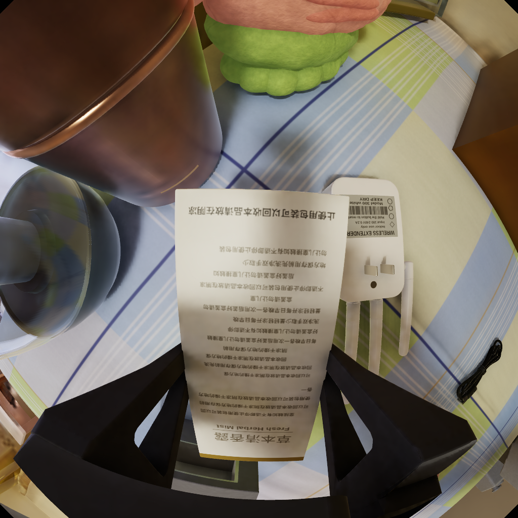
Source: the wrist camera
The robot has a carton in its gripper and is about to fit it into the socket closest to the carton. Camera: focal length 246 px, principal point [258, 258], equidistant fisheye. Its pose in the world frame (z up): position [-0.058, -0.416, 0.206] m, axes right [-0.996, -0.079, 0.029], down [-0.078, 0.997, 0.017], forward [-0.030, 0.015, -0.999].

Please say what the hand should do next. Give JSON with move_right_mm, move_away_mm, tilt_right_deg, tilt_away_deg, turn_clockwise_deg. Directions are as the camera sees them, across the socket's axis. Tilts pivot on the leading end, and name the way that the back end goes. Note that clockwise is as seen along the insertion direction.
{"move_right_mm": -35.6, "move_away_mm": 16.4, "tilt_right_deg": 8, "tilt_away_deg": 11, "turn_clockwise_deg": 0}
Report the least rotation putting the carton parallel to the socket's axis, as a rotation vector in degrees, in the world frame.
[11, -1, -8]
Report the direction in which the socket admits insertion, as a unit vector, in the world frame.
[0.10, 0.99, 0.00]
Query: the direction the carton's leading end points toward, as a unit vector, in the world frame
[-0.04, 0.98, -0.19]
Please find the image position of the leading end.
[252, 441]
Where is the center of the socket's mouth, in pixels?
[196, 458]
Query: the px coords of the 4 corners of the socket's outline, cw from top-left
[164, 436], [236, 452], [234, 480], [152, 462]
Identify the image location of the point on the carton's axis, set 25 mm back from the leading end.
[253, 417]
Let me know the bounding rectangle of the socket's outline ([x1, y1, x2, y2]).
[152, 436, 236, 480]
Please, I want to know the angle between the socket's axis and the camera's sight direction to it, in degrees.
41.0
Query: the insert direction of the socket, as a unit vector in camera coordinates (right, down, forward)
[-0.18, 0.98, 0.01]
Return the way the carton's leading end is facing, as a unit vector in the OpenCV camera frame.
[-0.04, 0.98, 0.20]
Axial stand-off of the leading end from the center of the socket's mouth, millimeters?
47 mm
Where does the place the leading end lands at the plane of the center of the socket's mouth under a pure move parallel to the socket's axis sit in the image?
[241, 482]
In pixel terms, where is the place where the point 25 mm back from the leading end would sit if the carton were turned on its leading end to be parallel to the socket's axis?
[259, 412]
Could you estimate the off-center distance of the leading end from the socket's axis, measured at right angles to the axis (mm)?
39
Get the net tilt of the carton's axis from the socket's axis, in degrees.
13.7
